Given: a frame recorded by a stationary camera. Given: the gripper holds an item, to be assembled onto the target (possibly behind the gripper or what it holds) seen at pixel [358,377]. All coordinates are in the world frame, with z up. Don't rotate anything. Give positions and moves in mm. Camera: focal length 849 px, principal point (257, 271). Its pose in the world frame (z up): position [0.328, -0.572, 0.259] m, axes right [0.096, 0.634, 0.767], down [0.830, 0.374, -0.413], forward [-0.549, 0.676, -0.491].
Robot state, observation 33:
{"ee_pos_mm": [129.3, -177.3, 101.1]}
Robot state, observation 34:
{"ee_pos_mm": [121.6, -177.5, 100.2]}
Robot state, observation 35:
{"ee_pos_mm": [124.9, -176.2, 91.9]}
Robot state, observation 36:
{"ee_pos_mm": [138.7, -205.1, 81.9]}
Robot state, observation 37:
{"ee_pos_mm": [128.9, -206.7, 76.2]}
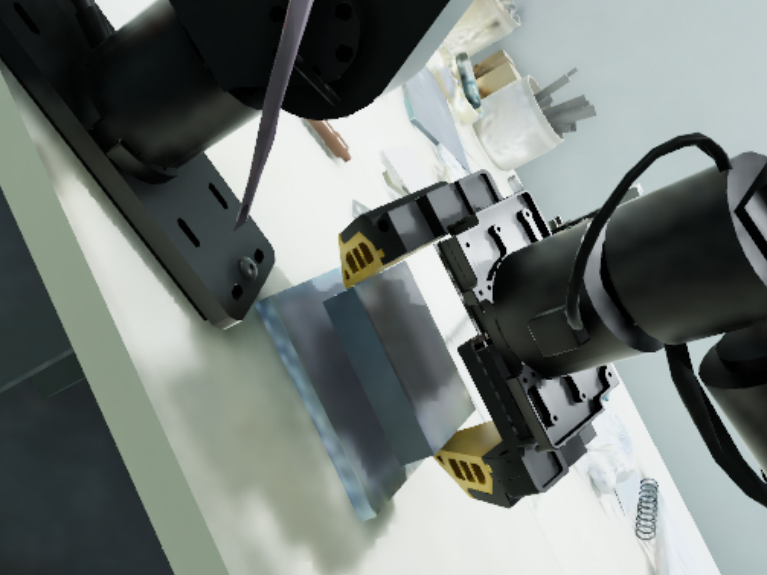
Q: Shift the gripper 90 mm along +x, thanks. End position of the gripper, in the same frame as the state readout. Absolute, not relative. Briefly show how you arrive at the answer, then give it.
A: Now at [128.9, -206.7, 76.2]
Move by [90.0, 0.0, 0.0]
x: 128.9 + 90.0 = 218.9
y: -206.7 + 0.0 = -206.7
z: 76.2 + 0.0 = 76.2
Answer: [218.9, -206.7, 76.2]

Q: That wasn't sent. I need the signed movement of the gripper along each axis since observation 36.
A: [-9.8, -1.6, -5.7]

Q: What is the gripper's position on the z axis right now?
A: 76.2 mm
